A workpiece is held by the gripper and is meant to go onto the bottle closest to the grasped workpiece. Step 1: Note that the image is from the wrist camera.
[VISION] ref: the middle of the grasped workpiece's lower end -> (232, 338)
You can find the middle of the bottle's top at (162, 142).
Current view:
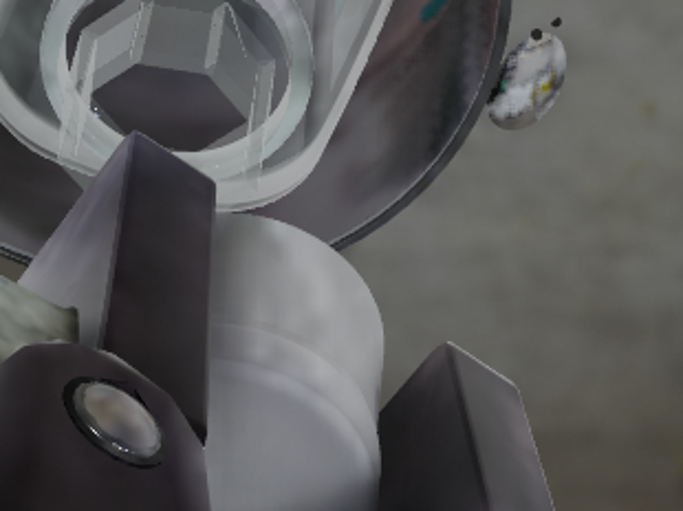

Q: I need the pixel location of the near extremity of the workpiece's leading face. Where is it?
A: (253, 212)
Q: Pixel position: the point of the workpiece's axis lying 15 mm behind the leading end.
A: (211, 466)
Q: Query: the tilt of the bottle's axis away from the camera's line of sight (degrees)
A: 32 degrees
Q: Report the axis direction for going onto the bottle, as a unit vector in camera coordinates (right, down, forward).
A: [0.00, -0.54, 0.84]
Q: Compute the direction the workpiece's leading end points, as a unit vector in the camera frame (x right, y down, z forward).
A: [0.02, -0.54, 0.84]
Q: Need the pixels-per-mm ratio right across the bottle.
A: 12.1
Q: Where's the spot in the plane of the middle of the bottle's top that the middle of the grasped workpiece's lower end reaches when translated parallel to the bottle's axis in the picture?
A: (248, 193)
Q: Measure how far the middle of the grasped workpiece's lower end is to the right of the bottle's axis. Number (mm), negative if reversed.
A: +7.8
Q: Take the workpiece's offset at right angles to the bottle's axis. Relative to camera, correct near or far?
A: Near
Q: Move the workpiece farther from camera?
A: No
